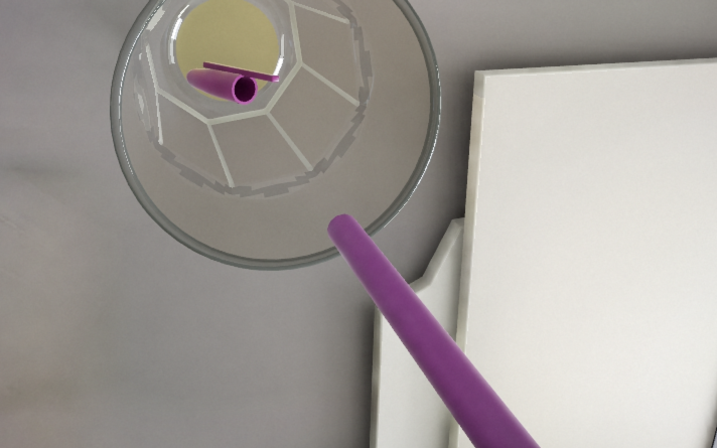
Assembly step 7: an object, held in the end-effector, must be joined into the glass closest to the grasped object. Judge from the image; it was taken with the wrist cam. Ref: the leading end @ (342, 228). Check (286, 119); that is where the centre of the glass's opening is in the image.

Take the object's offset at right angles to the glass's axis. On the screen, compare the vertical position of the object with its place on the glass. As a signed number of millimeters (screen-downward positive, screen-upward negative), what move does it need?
-28 mm
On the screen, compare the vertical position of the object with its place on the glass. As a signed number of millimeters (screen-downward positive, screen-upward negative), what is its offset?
+28 mm
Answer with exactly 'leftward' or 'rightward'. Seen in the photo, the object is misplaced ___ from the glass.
rightward
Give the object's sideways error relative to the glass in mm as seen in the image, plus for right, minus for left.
+11 mm
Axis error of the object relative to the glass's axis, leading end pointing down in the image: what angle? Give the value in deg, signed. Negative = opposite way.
0
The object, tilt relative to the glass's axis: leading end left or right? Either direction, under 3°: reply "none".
none
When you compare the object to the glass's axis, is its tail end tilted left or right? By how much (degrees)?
0°
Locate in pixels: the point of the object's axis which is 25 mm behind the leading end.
(371, 267)
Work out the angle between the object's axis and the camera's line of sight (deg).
28°
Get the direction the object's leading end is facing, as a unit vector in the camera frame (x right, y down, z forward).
[-0.31, -0.38, 0.87]
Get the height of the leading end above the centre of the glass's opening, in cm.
1.2 cm
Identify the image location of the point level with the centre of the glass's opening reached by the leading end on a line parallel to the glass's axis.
(330, 212)
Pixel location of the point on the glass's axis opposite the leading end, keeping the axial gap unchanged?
(297, 131)
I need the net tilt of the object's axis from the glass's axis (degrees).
1°
